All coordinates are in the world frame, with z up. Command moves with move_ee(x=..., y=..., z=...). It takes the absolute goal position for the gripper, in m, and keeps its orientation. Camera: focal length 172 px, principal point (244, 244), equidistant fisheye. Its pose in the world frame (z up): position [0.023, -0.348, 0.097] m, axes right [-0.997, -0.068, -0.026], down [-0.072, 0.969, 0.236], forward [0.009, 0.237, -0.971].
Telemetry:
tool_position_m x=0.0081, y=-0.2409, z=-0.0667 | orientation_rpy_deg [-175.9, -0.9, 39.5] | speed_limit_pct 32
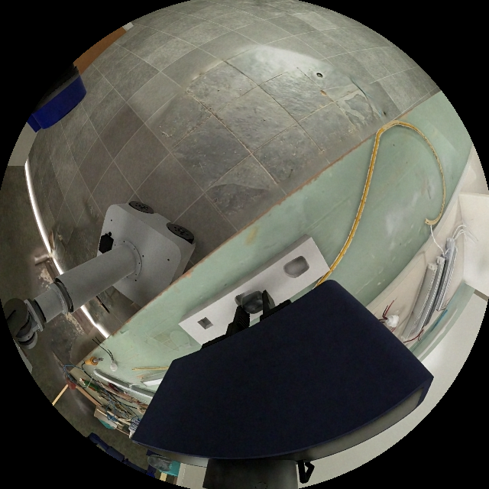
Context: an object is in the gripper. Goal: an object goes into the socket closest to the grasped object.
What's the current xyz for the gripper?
x=0.0081, y=-0.2409, z=-0.0667
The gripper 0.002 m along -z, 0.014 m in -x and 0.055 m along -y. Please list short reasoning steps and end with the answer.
Now at x=0.0081, y=-0.2409, z=-0.0667
Move by x=-0.0140, y=-0.0550, z=-0.0020
x: 0.0081 - 0.0140 = -0.0059
y: -0.2409 - 0.0550 = -0.2959
z: -0.0667 - 0.0020 = -0.0687
Answer: move_ee(x=-0.0059, y=-0.2959, z=-0.0687)
